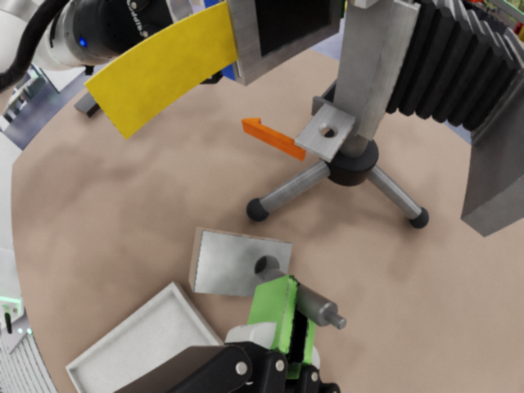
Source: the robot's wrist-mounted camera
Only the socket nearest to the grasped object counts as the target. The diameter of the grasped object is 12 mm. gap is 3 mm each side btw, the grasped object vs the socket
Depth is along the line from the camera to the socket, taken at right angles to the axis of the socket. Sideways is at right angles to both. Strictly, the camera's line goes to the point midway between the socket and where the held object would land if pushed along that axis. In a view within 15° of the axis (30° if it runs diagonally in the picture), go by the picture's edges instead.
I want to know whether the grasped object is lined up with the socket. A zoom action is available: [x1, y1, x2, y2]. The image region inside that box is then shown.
[220, 230, 320, 330]
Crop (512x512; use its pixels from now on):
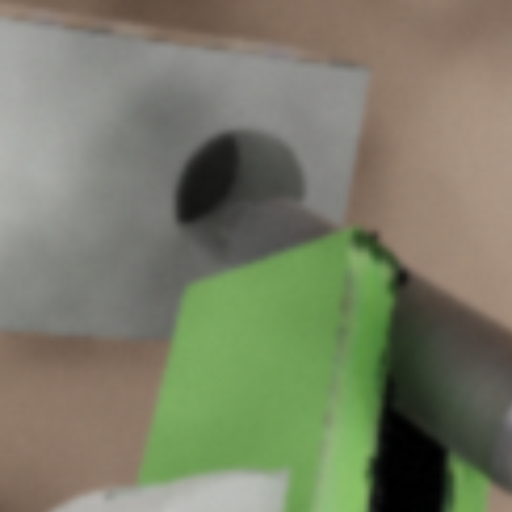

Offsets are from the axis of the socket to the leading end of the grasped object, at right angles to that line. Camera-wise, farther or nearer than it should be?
Nearer

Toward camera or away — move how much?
1.6 mm away from the camera.

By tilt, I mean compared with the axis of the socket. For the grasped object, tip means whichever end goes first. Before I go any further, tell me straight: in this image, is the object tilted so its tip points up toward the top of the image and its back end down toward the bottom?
Yes

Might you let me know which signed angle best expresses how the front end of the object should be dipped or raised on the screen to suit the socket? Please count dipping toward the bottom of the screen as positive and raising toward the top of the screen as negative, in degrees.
+3°

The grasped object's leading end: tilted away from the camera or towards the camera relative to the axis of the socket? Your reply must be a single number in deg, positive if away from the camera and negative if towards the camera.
-4
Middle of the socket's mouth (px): (241, 197)
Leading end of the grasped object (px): (236, 219)
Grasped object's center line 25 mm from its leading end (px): (341, 293)
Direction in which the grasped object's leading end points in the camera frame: [-0.42, -0.04, 0.91]
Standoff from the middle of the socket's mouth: 4.9 mm
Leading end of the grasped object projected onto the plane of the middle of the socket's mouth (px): (220, 209)
